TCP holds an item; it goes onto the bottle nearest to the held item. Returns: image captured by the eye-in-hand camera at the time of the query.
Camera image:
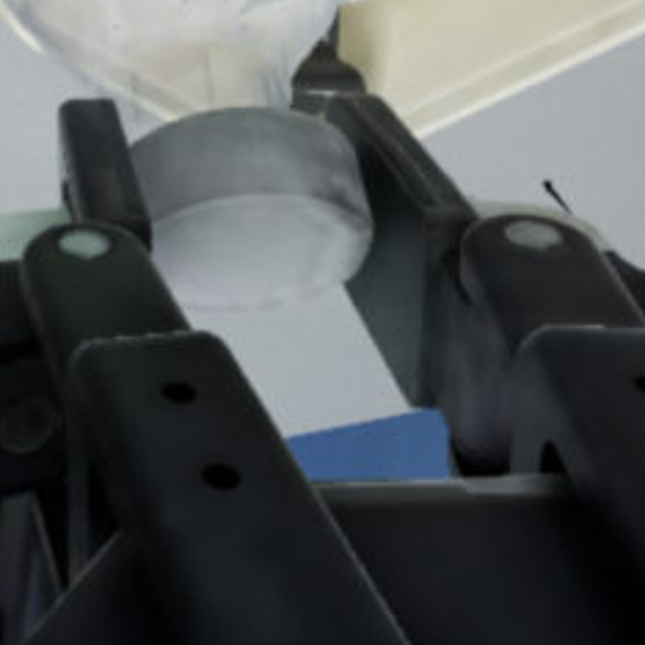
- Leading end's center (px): (230, 170)
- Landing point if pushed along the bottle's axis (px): (229, 157)

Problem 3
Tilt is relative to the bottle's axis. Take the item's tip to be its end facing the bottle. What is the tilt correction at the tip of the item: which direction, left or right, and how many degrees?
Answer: Right, 2°

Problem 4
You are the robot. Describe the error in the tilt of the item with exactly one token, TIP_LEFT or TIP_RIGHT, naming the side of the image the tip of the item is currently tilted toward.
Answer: TIP_LEFT
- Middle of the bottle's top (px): (199, 160)
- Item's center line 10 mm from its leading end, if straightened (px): (240, 244)
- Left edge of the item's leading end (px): (109, 184)
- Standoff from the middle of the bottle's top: 2 mm

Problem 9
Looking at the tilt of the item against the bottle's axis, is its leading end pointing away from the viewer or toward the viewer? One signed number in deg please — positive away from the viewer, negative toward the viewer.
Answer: -1
